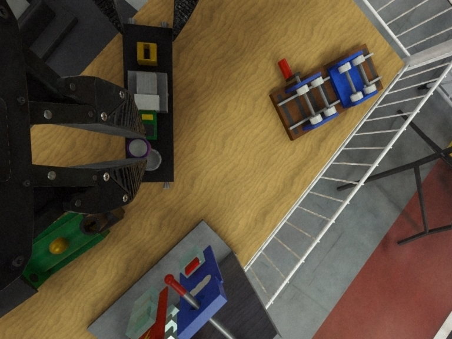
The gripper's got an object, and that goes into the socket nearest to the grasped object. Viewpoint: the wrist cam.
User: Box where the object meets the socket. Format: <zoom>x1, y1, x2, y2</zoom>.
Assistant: <zoom>90, 90, 190, 190</zoom>
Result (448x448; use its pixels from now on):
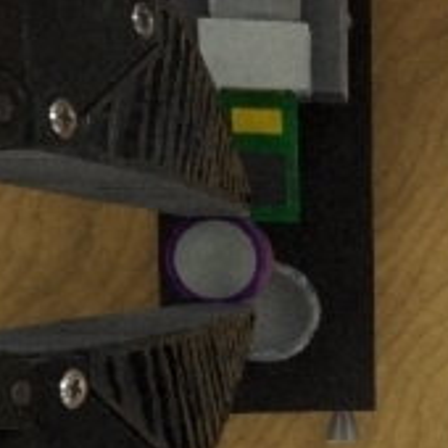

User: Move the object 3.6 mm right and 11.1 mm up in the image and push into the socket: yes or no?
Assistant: No. That move goes the wrong way. Tilt the object's back end 2° right, pivoting on its leading end. Shift the object 3.6 mm right and 11.1 mm down in the image. Then slide it straight in.
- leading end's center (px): (226, 260)
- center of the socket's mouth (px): (265, 311)
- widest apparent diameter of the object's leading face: 96 px
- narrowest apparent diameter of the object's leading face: 91 px
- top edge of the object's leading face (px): (225, 214)
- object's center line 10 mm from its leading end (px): (215, 259)
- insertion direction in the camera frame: [-0.20, -0.08, 0.98]
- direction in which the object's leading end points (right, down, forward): [-0.16, -0.08, 0.98]
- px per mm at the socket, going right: 4.6

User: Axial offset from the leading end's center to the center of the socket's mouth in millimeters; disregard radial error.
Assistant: Can't tell exactly when looking along the axis: probably 16 to 42 mm. A look from the side would settle it.
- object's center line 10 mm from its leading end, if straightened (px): (217, 259)
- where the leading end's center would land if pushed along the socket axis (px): (248, 262)
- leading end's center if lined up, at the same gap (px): (246, 316)
